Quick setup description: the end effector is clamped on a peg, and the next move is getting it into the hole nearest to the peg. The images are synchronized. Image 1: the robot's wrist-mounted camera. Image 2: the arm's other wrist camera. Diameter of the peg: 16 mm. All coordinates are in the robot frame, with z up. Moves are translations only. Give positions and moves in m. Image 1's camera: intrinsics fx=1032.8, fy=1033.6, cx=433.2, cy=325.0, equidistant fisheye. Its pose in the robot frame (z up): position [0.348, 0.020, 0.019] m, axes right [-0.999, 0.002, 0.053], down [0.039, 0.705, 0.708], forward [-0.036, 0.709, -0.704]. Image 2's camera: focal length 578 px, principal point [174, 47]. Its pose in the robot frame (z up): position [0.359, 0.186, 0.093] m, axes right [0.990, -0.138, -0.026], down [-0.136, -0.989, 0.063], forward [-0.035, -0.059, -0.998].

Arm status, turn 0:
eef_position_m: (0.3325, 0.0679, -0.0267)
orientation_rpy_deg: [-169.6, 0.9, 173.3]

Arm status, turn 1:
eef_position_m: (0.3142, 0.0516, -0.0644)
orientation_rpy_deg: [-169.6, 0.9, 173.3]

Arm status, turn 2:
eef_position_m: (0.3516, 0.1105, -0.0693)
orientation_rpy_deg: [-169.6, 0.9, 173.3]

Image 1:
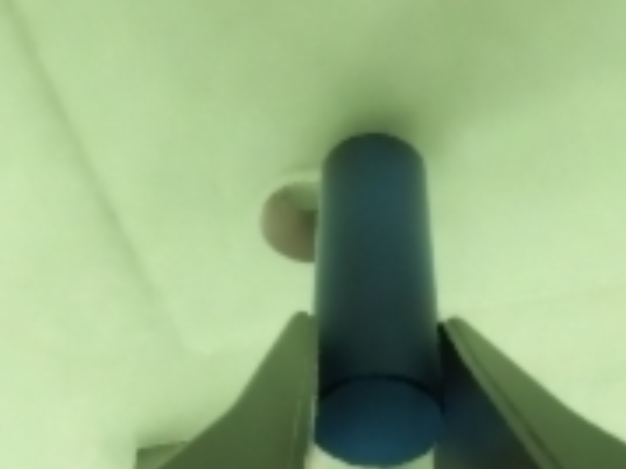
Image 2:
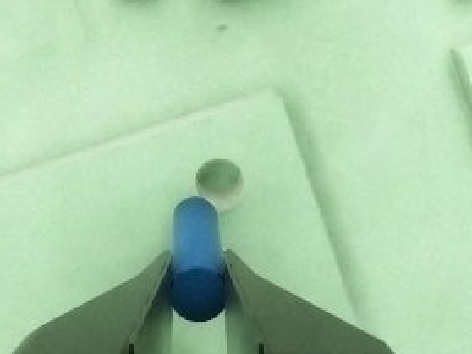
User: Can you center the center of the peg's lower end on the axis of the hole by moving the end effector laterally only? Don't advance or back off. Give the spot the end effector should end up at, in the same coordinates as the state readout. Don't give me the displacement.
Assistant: (0.3617, 0.1213, -0.0693)

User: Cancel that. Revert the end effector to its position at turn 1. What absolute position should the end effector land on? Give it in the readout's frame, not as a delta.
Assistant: (0.3142, 0.0516, -0.0644)

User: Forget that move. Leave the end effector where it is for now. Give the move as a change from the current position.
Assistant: (0.0000, 0.0000, 0.0000)
